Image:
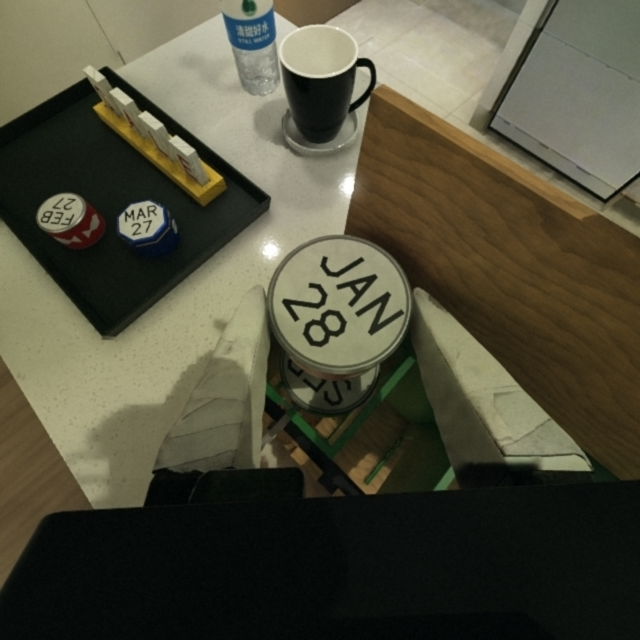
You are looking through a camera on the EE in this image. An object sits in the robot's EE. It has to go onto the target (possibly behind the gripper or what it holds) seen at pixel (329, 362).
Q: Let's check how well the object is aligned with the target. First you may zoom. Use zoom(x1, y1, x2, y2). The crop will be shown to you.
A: zoom(240, 220, 470, 450)
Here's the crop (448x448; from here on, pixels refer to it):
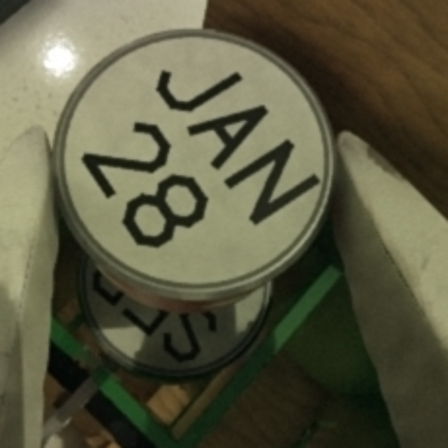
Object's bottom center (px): (187, 201)
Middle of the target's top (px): (173, 276)
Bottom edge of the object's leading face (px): (188, 313)
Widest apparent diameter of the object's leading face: 221 px
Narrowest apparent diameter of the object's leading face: 212 px
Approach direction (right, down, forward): [0.01, 0.33, 0.94]
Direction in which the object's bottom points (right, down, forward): [0.01, 0.26, 0.97]

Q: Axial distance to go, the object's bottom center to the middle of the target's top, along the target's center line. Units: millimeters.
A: Can't tell exactly from nearly end-on: probably 9 to 26 mm. A look from the side would settle it.
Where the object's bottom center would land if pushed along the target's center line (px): (183, 226)
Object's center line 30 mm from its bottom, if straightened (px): (193, 153)

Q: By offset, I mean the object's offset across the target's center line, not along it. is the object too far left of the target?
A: no

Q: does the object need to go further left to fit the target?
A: yes

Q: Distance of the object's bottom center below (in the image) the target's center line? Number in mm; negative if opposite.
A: -14

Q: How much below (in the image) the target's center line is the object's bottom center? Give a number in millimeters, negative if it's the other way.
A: -14

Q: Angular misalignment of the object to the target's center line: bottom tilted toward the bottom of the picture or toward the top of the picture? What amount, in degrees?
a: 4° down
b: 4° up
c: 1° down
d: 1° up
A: b

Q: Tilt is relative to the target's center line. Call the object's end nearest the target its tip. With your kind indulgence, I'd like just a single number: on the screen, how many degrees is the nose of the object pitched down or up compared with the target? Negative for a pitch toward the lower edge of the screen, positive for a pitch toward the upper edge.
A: +4°
